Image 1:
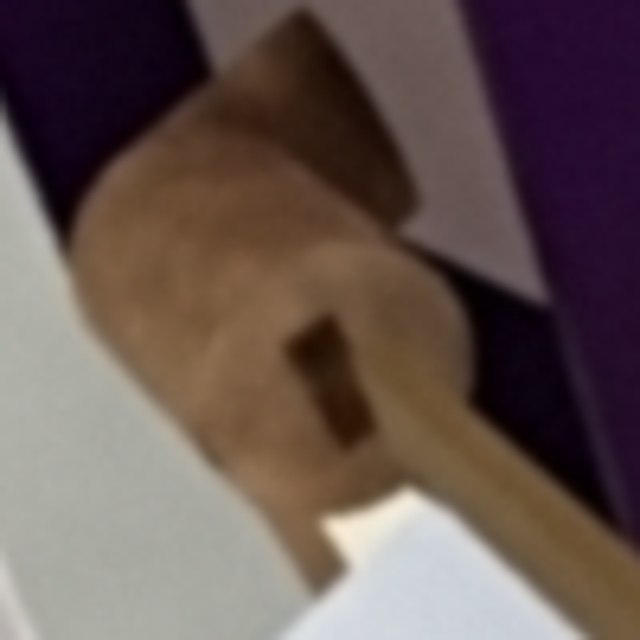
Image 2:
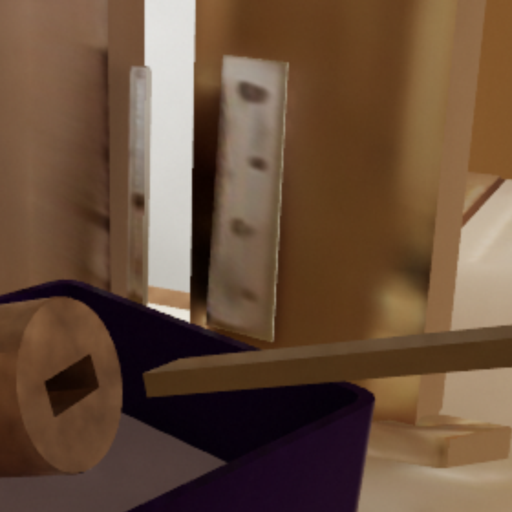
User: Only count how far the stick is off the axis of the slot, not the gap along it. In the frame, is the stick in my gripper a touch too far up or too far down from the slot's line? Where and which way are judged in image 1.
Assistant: up

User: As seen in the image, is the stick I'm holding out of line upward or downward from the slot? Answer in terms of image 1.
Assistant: upward

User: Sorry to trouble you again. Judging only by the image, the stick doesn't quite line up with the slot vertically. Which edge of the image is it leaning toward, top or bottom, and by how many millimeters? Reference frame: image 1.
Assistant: Top, 2.9 mm

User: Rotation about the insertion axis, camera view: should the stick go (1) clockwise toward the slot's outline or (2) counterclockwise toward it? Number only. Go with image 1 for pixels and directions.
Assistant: 2

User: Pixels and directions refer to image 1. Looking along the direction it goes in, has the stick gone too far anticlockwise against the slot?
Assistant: No
